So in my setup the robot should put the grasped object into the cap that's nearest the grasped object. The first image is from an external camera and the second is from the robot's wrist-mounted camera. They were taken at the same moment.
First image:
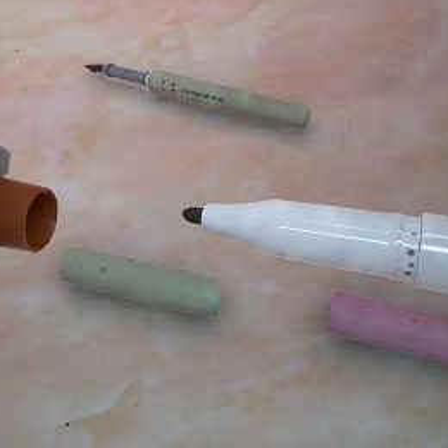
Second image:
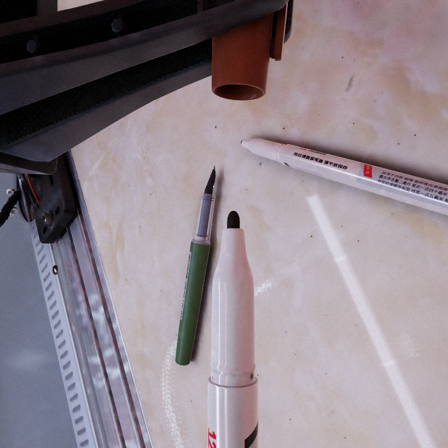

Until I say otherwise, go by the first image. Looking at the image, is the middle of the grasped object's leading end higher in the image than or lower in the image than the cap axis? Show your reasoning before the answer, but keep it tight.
Leading end at (182, 213), cap at (41, 220)
Gap along the axis ≈ 23.3 mm
Pushed straight in, it lands at (49, 188)
Its miss has a component of 32.8 px toward the top of the picture
Scale that way ≈ 6.19 px/mm
Offset = 32.8 / 6.19 = 5.3 mm
=> Higher
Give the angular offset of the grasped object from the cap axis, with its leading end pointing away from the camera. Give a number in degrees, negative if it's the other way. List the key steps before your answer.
If it were straight, the grasped object would be seen about 71° from end-on
It's seen about 74° from end-on
Its back end leans 74 - 71 = 3° further from the camera, so its leading end points nearer to the camera
=> -3
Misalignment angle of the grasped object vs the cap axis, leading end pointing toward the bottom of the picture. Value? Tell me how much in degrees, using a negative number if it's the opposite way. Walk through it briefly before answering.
Leading end at (182, 213)
30 mm back along its center line: (394, 245)
If it were straight, that would be at (393, 252)
The difference has a component of 7.4 px toward the top of the picture
At about 7.49 px/mm, that's 7.4 / 7.49 = 1.0 mm
Its back end leans asin(1.0 / 30) = 2° that way, so its leading end points toward the bottom of the picture
=> 2
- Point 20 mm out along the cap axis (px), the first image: (154, 244)
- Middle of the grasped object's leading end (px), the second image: (233, 210)
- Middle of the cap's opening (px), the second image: (238, 92)
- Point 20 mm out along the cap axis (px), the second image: (232, 195)
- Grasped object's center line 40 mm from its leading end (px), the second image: (232, 414)
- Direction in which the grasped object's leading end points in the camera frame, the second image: [0.00, -1.00, -0.08]
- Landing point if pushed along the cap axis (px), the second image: (240, 83)
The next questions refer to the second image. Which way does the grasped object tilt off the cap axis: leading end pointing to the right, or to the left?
Left
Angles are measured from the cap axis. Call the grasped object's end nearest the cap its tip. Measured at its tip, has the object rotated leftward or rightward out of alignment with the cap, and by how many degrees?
Leftward, 3°
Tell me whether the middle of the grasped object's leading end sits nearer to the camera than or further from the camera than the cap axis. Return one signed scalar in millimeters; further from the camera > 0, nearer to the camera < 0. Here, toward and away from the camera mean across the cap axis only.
-5.3
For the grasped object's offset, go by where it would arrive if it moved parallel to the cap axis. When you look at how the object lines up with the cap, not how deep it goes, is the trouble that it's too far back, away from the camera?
No
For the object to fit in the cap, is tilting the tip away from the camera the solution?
No
